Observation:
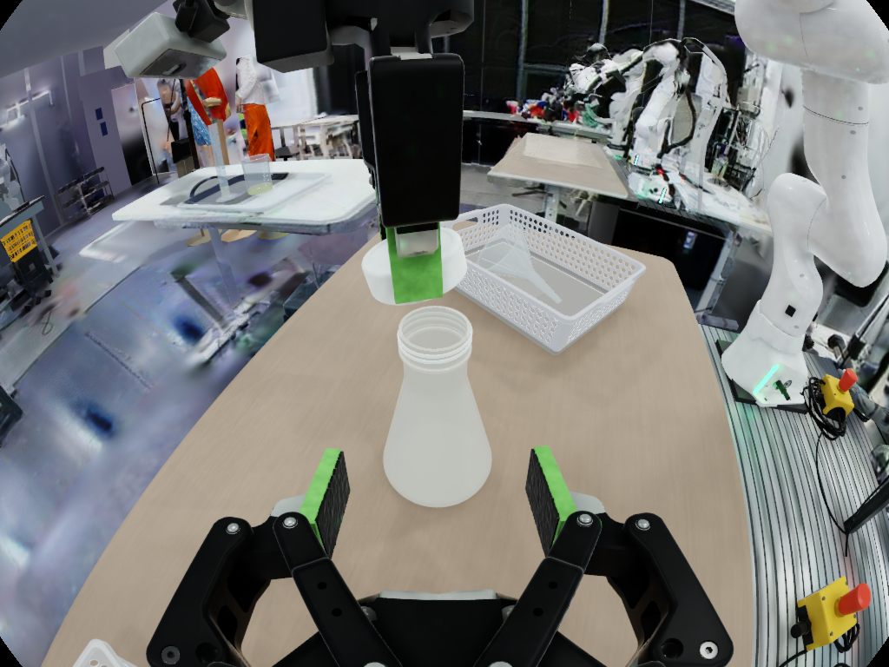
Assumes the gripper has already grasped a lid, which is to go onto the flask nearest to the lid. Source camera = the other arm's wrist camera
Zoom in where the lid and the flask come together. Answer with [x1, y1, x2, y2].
[330, 180, 530, 380]
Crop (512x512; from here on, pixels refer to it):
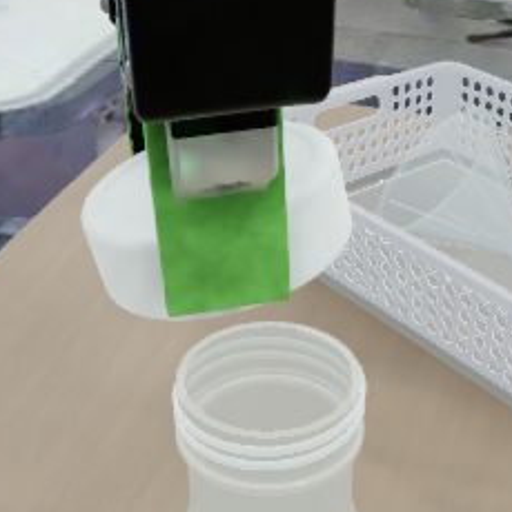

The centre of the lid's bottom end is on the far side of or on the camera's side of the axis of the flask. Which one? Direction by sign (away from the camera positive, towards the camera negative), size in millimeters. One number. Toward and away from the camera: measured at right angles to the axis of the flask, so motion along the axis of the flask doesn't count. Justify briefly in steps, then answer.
Leading end at x=227, y=248, flask at x=269, y=374
Gap along the axis ≈ 39.5 mm
Pushed straight on, it lands at x=234, y=390
Its miss has a component of 14.9 px towards the camera
Scale that way ≈ 2.6 px/mm
Offset = 14.9 / 2.6 = 5.7 mm
Answer: -5.7

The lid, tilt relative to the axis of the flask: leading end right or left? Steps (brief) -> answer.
Leading end at x=227, y=248
10 mm back along its center line: x=215, y=208
If it were straight, that would be at x=225, y=207
The difference has a component of 10.4 px left
At about 4.8 px/mm, that's 10.4 / 4.8 = 2.2 mm
Its back end leans asin(2.2 / 10) = 13° that way, so its leading end points right
Answer: right

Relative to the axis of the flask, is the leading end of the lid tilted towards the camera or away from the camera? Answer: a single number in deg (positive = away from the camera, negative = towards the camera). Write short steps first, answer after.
If it were straight, the lid would be seen about 59° from end-on
It's seen about 62° from end-on
Its back end leans 62 - 59 = 3° away from the camera, so its leading end points towards the camera
Answer: -3

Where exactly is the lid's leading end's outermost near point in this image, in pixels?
x=226, y=318

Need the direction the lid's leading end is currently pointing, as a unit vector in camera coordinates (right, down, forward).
[0.22, 0.76, 0.61]

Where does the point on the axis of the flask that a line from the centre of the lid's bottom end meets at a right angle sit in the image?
x=267, y=234
